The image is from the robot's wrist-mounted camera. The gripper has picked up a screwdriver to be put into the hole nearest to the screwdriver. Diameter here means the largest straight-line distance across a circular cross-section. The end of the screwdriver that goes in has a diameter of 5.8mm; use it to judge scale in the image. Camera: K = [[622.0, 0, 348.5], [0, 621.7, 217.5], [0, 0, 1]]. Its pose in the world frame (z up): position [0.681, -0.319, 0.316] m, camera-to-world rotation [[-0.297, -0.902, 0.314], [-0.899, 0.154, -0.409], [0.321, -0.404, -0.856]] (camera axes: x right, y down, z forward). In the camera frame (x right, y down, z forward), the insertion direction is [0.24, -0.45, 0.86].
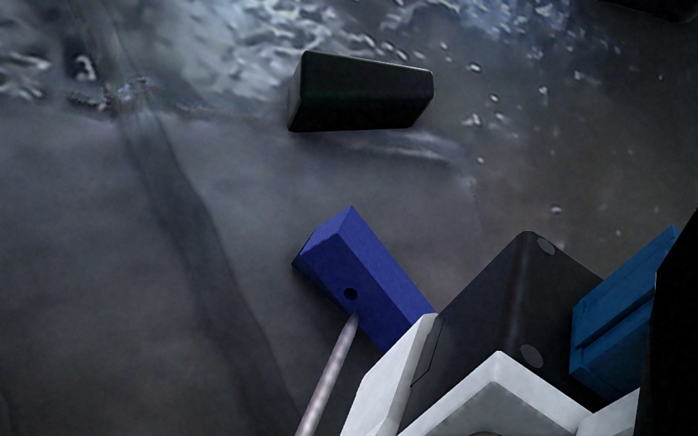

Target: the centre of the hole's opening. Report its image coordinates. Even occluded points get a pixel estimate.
[350, 294]
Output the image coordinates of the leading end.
[357, 311]
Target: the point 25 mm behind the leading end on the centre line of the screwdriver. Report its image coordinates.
[343, 345]
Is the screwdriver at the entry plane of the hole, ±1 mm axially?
no
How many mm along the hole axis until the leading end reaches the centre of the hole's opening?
5.8 mm
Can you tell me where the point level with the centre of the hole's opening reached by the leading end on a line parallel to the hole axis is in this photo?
[360, 304]
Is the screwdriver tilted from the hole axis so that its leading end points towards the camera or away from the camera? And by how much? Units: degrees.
1 degree away
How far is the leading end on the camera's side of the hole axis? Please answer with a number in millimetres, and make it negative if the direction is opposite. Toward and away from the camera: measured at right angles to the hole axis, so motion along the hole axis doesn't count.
-3.0
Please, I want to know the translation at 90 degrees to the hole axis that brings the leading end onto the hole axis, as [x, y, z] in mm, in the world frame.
[5.2, 3.8, 1.5]
